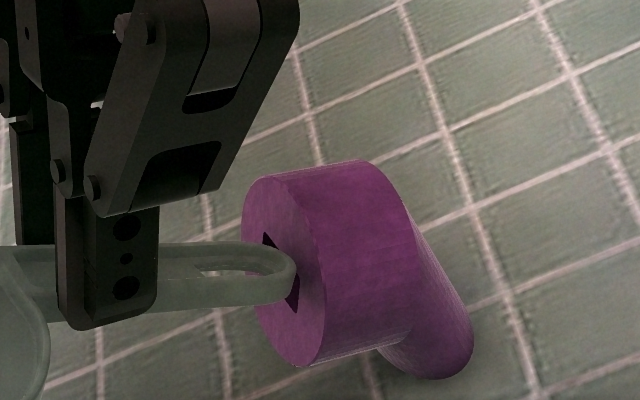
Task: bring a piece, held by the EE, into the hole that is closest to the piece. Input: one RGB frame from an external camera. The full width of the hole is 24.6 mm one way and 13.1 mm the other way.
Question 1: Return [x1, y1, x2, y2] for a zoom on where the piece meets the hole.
[60, 110, 350, 400]
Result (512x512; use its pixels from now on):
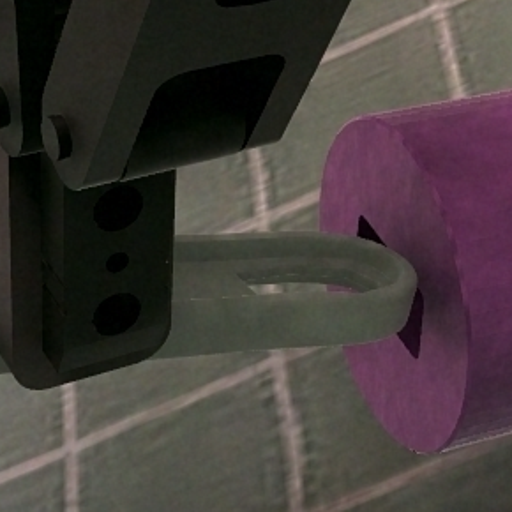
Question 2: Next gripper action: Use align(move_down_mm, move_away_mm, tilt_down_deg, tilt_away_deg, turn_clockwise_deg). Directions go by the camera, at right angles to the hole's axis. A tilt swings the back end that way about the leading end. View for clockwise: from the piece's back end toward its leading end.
align(-0.1, 9.7, 7, 13, 2)
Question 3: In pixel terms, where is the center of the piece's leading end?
[405, 283]
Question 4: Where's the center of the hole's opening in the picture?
[388, 286]
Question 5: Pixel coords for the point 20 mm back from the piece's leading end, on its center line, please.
[296, 290]
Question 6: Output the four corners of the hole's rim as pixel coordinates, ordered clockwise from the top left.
[359, 210], [425, 297], [417, 363], [353, 275]
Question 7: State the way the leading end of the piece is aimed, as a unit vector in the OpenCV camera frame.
[0.79, -0.01, 0.61]
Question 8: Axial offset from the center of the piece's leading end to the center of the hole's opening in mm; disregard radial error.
1.2 mm
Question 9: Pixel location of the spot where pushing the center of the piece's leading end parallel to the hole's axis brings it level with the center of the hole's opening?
[412, 281]
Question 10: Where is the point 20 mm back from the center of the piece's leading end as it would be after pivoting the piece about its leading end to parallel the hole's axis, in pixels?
[286, 309]
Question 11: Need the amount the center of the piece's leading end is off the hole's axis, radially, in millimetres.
9.7
